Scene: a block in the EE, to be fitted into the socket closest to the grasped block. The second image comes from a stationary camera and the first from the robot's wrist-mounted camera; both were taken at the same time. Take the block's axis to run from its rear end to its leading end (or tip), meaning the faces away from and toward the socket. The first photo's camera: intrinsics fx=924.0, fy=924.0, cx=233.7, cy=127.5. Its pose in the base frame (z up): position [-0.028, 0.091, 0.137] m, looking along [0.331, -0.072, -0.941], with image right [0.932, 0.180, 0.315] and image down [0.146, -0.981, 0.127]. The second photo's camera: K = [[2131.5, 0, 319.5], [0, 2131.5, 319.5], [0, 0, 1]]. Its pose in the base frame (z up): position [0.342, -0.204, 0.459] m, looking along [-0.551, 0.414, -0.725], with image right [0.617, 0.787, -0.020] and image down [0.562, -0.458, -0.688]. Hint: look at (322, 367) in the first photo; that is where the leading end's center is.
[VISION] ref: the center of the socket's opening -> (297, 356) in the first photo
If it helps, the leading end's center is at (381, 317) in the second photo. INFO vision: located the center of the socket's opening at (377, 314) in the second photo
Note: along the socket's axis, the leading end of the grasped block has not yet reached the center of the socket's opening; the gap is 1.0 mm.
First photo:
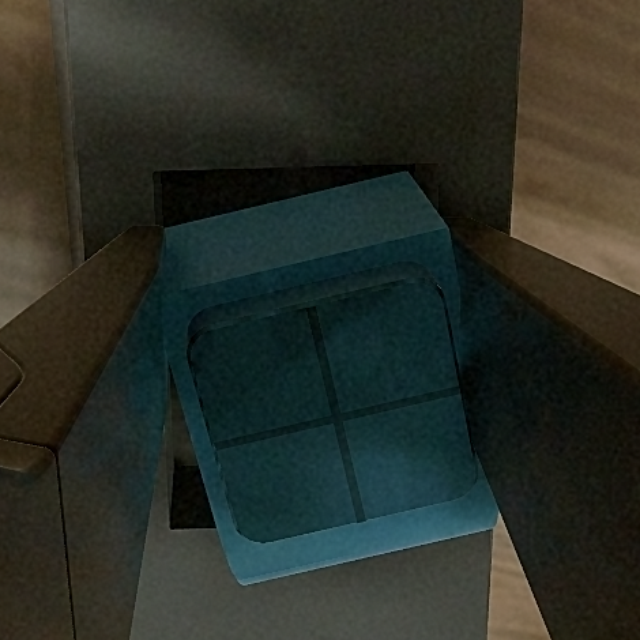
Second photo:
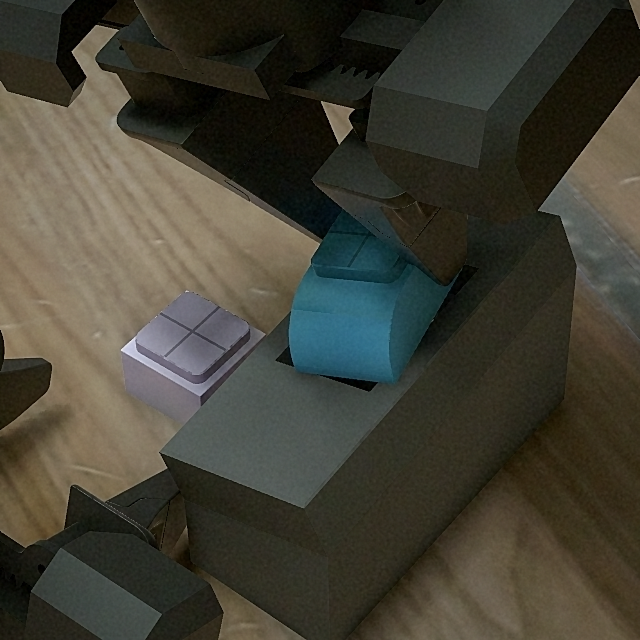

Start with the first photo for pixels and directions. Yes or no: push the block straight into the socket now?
No. Twist the block 12° clockwise, as seen from its rear end. Shift the block 2.8 mm left and 1.7 mm toward the camera. Then slide it straight in.

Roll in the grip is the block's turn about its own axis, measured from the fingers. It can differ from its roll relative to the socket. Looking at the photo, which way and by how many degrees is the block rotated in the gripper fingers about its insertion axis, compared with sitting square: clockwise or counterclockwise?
counterclockwise, 12°
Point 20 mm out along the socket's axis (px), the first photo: (313, 445)
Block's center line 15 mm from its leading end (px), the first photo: (339, 434)
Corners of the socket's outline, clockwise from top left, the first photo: (152, 171), (439, 163), (427, 521), (169, 529)
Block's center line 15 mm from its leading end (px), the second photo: (365, 277)
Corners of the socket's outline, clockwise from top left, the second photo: (383, 242), (479, 268), (369, 392), (274, 360)
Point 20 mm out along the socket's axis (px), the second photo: (354, 261)
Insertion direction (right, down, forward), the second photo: [0.32, 0.72, 0.61]
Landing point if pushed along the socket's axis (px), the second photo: (382, 319)
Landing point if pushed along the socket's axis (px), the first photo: (321, 363)

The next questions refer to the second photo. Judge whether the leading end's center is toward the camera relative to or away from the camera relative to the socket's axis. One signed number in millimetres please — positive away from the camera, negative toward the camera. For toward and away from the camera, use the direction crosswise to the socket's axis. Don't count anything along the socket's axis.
-3.2

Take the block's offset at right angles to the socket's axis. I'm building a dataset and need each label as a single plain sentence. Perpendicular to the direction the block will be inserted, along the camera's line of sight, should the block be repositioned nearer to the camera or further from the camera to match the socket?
It should be repositioned further from the camera.
